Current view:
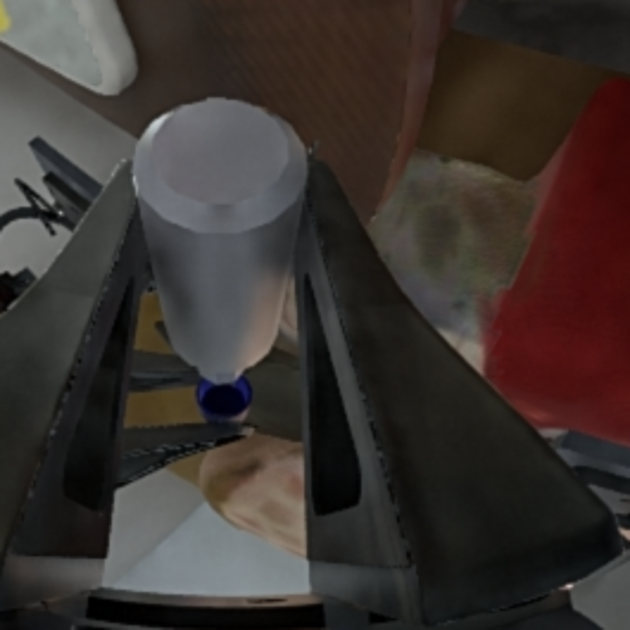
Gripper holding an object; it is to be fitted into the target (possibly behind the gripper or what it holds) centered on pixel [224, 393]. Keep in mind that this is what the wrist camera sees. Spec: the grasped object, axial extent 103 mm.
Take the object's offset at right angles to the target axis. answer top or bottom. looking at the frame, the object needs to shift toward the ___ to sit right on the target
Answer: bottom
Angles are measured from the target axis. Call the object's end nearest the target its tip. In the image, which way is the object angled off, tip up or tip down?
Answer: Tip down
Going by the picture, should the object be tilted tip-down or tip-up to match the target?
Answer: tip-up
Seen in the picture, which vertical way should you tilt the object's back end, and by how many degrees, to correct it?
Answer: Down, 3°
